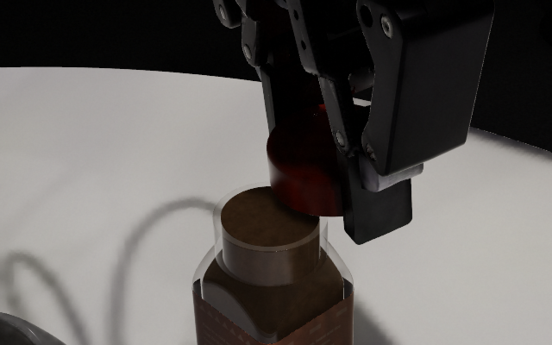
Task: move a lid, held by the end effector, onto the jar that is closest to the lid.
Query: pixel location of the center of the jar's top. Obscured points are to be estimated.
[270, 215]

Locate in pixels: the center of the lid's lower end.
[335, 175]

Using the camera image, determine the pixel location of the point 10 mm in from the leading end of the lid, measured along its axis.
[334, 151]

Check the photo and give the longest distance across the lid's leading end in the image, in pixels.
133

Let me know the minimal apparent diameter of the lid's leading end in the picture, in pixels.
80

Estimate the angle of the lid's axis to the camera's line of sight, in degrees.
52.8

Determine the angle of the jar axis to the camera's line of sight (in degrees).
52.8

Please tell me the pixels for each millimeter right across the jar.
3.0

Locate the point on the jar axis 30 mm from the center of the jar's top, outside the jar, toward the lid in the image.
[267, 138]

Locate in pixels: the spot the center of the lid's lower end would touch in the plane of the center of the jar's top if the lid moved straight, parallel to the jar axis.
[335, 193]

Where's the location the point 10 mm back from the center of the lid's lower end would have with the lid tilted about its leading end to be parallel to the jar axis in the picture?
[336, 150]

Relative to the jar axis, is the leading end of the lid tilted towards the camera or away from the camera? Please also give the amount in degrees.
1.9° away

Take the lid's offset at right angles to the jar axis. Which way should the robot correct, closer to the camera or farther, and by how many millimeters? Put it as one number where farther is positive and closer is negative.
-11.2 mm

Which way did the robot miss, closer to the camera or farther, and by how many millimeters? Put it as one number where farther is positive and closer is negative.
+11.2 mm

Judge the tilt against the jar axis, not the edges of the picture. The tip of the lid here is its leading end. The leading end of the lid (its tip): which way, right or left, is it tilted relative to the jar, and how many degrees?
Right, 4.1°

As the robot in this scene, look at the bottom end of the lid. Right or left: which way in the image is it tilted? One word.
right
